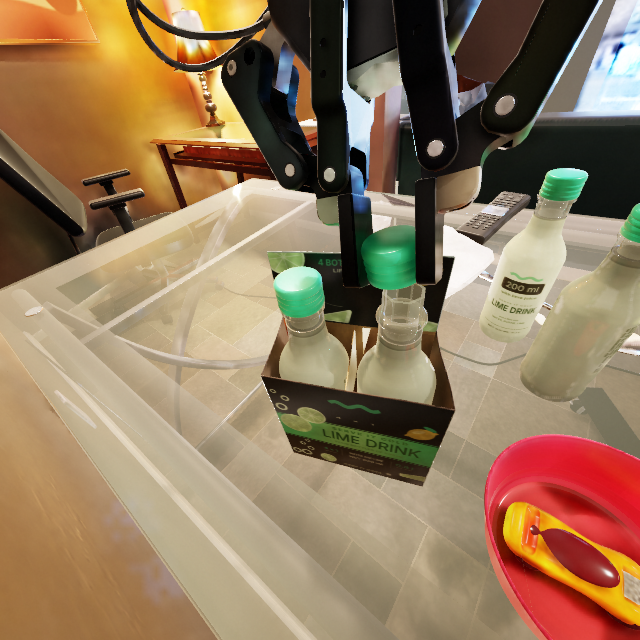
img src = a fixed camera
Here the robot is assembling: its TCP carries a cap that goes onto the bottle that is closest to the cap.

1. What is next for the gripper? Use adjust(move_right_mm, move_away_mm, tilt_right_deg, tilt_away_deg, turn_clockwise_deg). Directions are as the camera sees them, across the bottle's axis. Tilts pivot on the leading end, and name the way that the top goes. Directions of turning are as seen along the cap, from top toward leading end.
adjust(3.6, 3.8, 12, 1, 0)
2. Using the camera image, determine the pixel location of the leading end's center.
(397, 273)
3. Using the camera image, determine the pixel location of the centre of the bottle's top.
(403, 290)
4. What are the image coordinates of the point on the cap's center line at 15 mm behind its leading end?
(391, 242)
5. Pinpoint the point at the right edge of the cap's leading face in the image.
(428, 268)
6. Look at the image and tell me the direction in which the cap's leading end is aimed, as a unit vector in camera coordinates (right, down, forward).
[0.32, 0.73, 0.60]
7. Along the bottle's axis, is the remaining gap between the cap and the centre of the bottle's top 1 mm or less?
no
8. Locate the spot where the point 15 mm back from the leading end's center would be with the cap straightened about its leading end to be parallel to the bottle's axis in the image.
(399, 241)
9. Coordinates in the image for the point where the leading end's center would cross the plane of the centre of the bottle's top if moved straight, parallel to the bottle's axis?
(395, 295)
